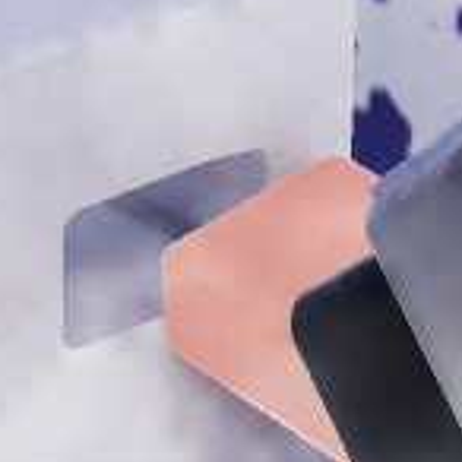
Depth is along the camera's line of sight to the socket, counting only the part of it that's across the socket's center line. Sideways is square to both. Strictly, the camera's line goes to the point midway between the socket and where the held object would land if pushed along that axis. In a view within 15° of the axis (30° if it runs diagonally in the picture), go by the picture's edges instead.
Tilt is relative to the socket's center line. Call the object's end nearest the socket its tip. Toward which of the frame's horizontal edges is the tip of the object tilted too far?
Toward the top edge

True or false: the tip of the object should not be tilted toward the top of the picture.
True

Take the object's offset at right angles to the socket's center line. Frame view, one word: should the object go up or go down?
down

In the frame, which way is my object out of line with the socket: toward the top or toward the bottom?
top

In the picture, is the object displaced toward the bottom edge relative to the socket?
No

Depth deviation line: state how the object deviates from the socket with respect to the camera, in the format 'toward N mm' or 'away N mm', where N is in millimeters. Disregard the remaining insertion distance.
away 8 mm

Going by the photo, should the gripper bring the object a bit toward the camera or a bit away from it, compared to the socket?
A bit toward the camera, 8 mm.

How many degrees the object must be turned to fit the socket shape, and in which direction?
10° clockwise

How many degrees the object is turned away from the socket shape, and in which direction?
10° counterclockwise

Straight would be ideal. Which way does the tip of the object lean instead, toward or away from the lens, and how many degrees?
Toward the lens, 4°

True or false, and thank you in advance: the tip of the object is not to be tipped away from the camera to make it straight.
False
